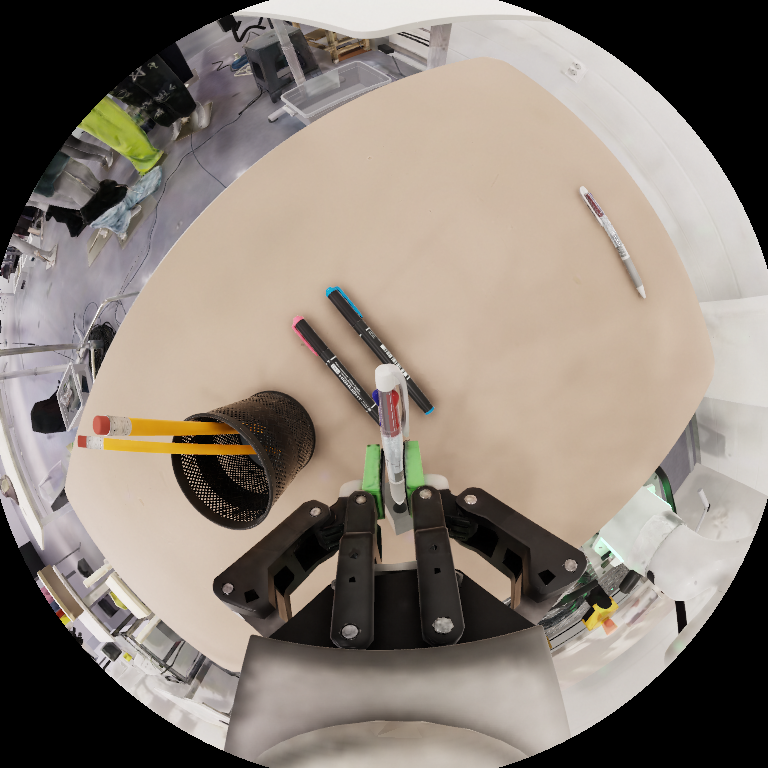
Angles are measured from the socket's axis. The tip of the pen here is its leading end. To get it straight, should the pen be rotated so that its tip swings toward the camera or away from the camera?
Toward the camera

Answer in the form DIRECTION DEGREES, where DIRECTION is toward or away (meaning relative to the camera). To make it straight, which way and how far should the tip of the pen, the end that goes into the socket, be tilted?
toward 15

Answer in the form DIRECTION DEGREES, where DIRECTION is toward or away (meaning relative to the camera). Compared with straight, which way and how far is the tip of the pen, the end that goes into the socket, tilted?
away 15

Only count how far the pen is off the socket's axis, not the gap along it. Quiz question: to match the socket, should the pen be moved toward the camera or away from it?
Toward it

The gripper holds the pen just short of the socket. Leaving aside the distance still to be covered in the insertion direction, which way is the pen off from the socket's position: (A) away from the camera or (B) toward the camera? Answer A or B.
A
